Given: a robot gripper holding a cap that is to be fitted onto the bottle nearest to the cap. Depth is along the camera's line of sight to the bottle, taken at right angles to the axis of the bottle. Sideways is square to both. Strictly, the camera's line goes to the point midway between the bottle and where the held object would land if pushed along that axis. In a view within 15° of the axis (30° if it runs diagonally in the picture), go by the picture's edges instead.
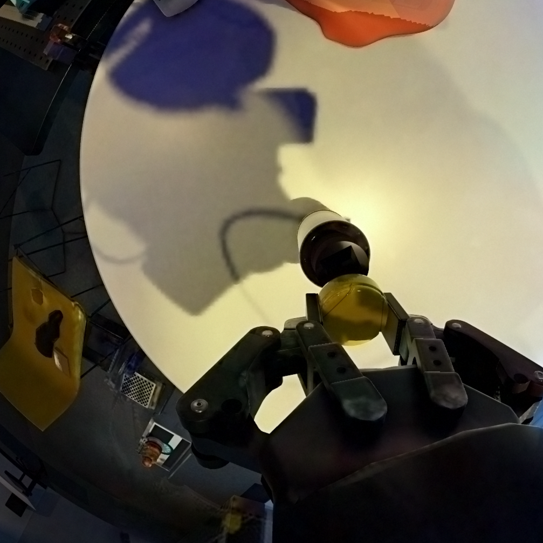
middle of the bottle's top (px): [342, 268]
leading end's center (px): [349, 303]
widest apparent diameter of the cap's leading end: 68 px
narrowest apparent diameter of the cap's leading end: 55 px
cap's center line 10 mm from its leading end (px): [352, 313]
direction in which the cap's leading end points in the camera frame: [-0.05, -0.49, 0.87]
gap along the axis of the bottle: 10.8 mm
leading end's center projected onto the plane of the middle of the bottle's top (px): [346, 296]
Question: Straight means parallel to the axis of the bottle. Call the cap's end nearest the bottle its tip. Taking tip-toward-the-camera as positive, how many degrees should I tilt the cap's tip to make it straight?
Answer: -9 degrees
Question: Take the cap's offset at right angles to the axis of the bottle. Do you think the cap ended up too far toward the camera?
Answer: No
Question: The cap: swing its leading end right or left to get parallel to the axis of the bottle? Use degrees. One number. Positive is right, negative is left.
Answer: -4
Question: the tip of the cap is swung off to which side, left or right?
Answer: right
